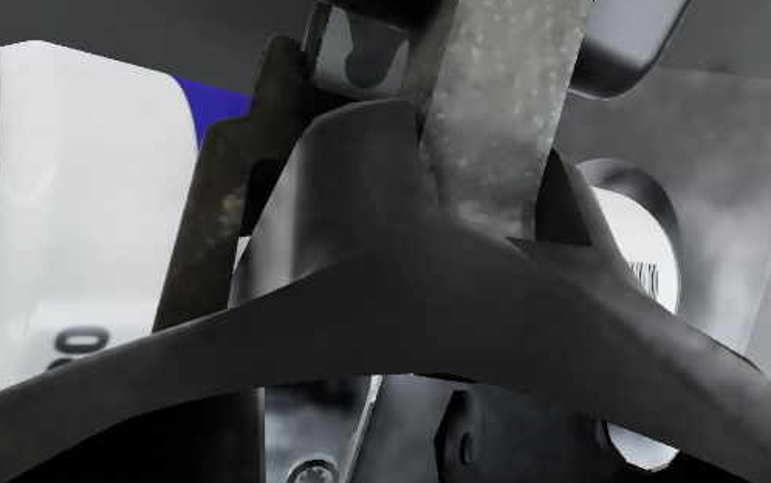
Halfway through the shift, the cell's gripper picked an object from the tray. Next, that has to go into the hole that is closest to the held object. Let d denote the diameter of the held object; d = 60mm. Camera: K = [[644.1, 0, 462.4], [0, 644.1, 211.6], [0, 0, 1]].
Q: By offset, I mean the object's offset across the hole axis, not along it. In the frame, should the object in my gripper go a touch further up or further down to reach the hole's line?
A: up
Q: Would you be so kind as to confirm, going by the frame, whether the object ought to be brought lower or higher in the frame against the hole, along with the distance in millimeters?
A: Higher, 12.3 mm
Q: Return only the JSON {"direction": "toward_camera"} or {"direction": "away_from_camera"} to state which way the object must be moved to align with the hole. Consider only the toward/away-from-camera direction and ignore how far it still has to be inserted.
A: {"direction": "away_from_camera"}
